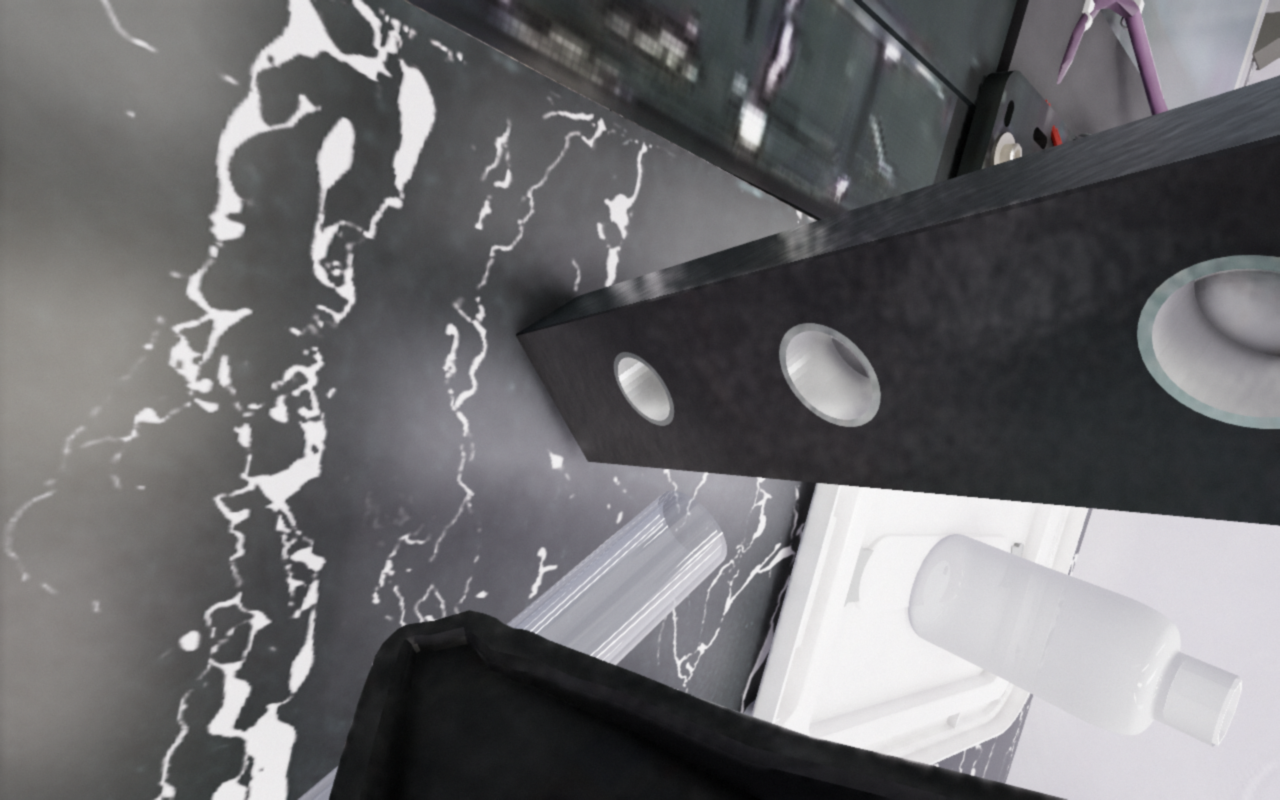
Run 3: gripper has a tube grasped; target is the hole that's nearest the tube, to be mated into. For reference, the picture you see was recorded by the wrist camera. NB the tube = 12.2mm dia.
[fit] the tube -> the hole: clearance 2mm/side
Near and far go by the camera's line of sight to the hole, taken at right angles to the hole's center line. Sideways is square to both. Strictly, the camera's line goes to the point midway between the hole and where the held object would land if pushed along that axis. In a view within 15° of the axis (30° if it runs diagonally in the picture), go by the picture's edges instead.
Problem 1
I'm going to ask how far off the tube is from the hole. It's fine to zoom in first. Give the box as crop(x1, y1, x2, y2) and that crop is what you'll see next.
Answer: crop(440, 210, 1000, 770)
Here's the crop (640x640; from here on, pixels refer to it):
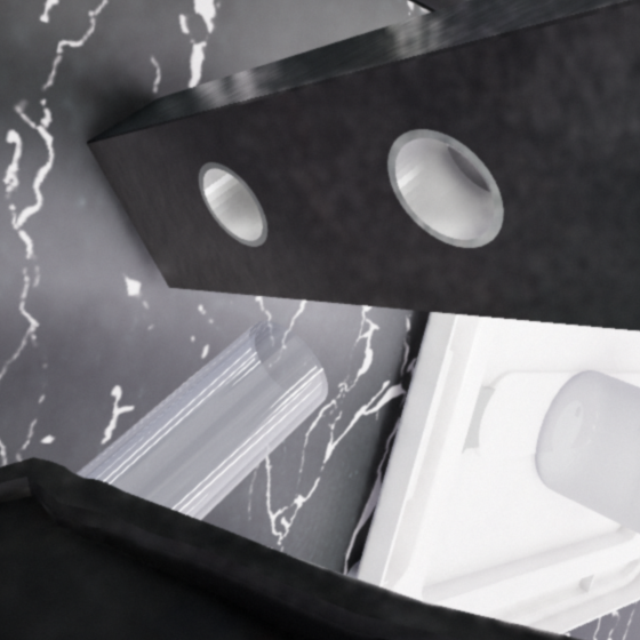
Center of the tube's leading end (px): (287, 363)
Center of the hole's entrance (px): (442, 190)
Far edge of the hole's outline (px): (415, 214)
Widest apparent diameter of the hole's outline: 119 px
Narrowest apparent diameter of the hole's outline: 77 px
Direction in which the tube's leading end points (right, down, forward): [0.68, -0.49, 0.55]
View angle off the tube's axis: 60°
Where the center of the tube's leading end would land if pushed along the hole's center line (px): (457, 213)

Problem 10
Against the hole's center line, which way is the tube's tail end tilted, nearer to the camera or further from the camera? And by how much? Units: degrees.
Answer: 6° nearer

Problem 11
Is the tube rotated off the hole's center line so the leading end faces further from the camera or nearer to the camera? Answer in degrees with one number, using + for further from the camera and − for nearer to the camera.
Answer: 6
